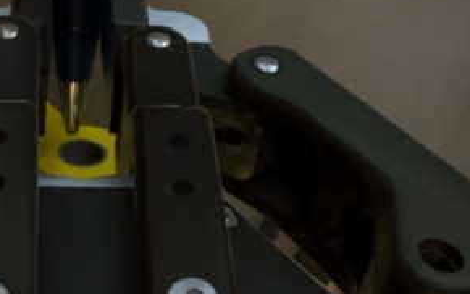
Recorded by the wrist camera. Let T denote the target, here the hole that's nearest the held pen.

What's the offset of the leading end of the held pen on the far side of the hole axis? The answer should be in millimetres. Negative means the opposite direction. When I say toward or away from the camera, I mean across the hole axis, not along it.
4
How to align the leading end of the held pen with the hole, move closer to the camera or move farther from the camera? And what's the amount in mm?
closer, 4 mm
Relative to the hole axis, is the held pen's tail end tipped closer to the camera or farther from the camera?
farther
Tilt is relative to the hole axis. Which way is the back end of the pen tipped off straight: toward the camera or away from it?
The back end is tipped away from the camera.
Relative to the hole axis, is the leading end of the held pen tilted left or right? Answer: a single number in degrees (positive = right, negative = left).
1
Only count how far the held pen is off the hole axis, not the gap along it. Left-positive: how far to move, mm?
-3 mm
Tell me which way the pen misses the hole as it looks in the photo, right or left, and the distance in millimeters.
Left, 3 millimeters
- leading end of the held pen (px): (71, 132)
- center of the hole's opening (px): (82, 152)
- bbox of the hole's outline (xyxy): [61, 141, 103, 165]
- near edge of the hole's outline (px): (82, 165)
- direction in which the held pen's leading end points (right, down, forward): [-0.06, 0.88, 0.47]
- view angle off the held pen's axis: 61 degrees
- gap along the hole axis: 3 mm
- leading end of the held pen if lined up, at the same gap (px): (83, 142)
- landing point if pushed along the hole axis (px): (71, 143)
